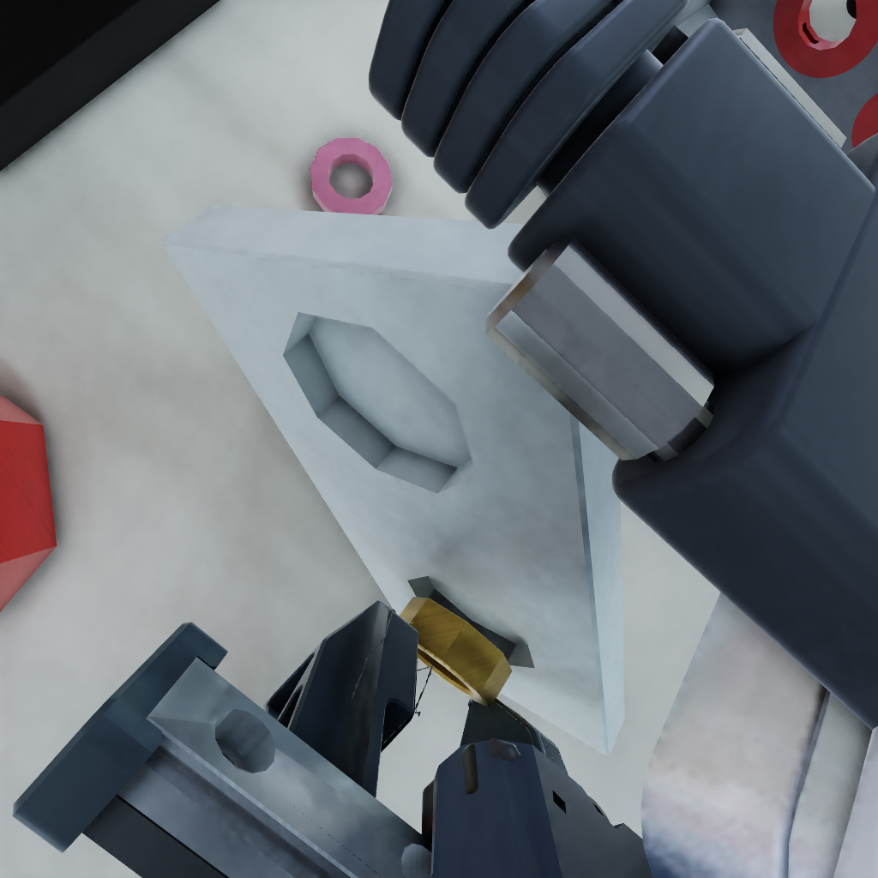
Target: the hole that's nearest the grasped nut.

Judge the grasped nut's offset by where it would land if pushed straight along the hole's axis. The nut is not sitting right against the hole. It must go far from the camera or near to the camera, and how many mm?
Near to the camera, by 4.5 mm.

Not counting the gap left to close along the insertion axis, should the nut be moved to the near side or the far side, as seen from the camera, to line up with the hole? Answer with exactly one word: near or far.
near

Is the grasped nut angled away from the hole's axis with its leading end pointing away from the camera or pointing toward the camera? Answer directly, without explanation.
toward

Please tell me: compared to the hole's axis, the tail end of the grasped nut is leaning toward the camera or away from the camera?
away
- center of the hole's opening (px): x=469, y=622
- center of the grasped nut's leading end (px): x=461, y=632
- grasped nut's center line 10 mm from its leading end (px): x=437, y=668
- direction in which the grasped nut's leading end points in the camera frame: [0.58, -0.71, 0.41]
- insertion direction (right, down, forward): [0.55, -0.68, 0.48]
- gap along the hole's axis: 1.6 mm
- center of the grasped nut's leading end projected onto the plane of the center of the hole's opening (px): x=465, y=626
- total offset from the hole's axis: 4.6 mm
